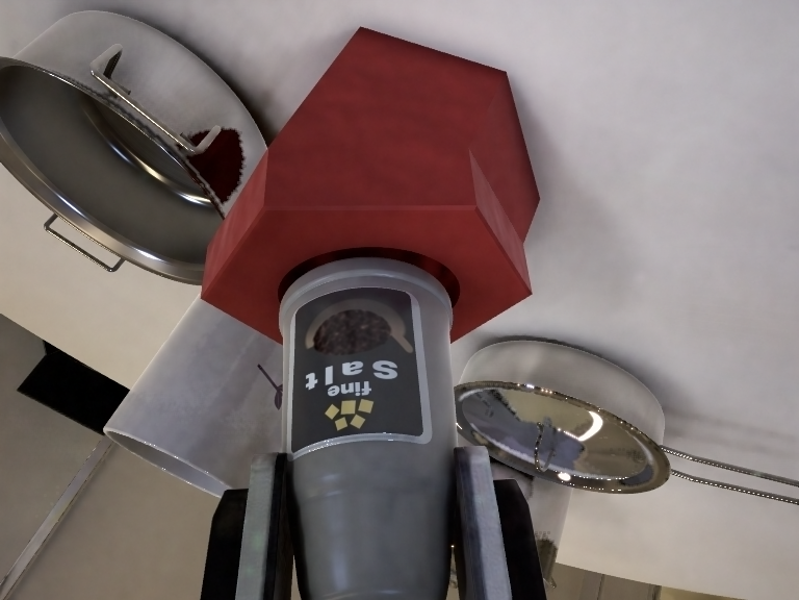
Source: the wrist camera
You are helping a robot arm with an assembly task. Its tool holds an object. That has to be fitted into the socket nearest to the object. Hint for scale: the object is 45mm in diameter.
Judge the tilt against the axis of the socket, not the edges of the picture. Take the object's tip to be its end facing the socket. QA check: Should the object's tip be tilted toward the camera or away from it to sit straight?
The tip should be tilted 9.2° toward the camera.

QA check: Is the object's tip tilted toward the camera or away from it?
The tip is tilted 9.2° away from the camera.

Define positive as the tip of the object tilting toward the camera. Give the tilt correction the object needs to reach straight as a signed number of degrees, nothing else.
9.2

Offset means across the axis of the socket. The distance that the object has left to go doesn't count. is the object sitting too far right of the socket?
no

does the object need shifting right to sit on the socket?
yes

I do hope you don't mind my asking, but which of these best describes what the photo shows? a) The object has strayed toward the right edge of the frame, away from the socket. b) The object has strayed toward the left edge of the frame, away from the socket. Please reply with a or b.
b
